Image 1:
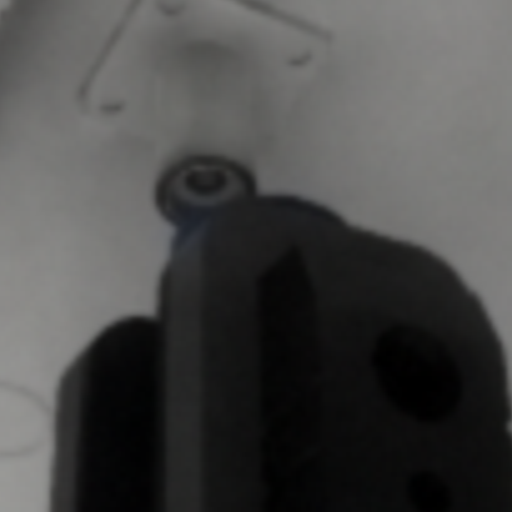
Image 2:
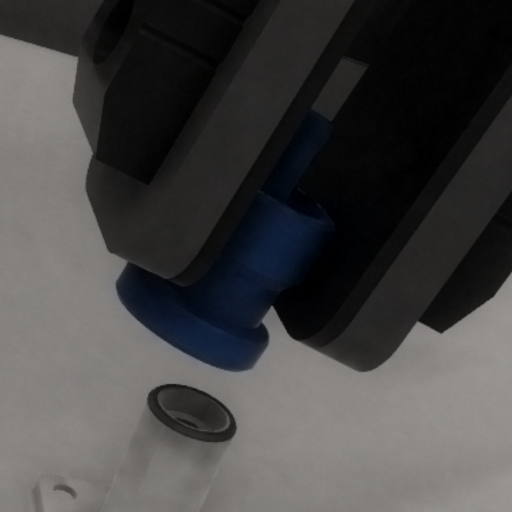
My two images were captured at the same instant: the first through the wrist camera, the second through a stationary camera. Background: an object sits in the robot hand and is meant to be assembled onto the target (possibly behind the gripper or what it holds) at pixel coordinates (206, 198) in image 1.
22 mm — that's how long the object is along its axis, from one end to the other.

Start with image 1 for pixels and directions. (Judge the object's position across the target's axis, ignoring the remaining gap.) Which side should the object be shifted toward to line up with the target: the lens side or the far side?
the far side
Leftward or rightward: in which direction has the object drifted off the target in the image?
Rightward
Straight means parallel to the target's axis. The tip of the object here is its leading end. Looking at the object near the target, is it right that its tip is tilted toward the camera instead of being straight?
Yes
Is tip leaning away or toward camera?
toward
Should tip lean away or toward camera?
away
